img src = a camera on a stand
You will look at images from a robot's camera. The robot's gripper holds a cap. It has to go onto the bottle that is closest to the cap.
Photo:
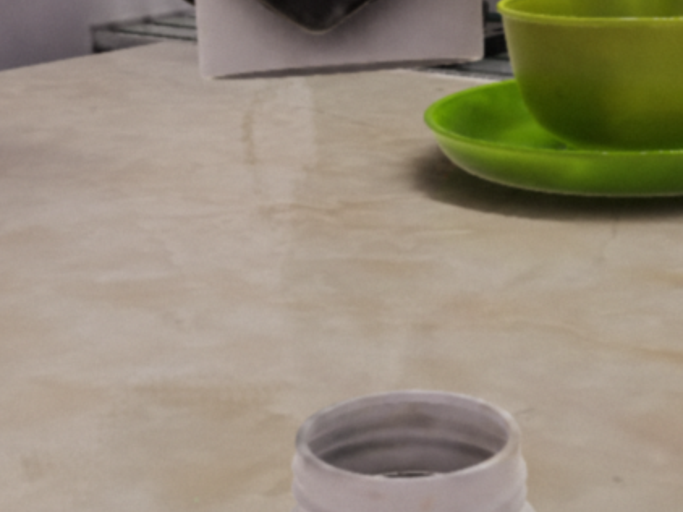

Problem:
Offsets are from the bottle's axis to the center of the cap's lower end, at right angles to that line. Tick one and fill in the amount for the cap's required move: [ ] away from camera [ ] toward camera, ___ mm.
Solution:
Toward camera, 8.2 mm

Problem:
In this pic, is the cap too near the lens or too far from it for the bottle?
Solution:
Too far

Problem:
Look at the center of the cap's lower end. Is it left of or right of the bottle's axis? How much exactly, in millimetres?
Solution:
left, 5.4 mm

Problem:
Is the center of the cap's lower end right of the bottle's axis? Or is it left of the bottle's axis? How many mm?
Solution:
left, 5.4 mm

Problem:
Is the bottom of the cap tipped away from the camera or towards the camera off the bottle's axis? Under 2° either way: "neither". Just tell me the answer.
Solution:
towards

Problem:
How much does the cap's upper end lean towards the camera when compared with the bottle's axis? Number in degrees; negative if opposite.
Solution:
-11.0

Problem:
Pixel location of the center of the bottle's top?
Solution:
(407, 431)

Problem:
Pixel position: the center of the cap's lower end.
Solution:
(341, 69)

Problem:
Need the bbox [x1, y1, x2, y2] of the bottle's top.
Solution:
[296, 389, 518, 481]

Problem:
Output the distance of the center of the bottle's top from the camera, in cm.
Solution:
14.4 cm

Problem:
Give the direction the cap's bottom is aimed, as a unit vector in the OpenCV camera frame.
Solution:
[0.07, 0.96, 0.27]

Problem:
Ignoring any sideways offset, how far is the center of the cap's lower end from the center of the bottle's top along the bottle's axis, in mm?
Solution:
36.9 mm

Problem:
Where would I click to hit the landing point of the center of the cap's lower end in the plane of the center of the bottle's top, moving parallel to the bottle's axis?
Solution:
(357, 404)

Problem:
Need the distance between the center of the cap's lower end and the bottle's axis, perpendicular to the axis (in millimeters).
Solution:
9.8 mm

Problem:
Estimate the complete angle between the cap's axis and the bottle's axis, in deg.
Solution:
11.1°
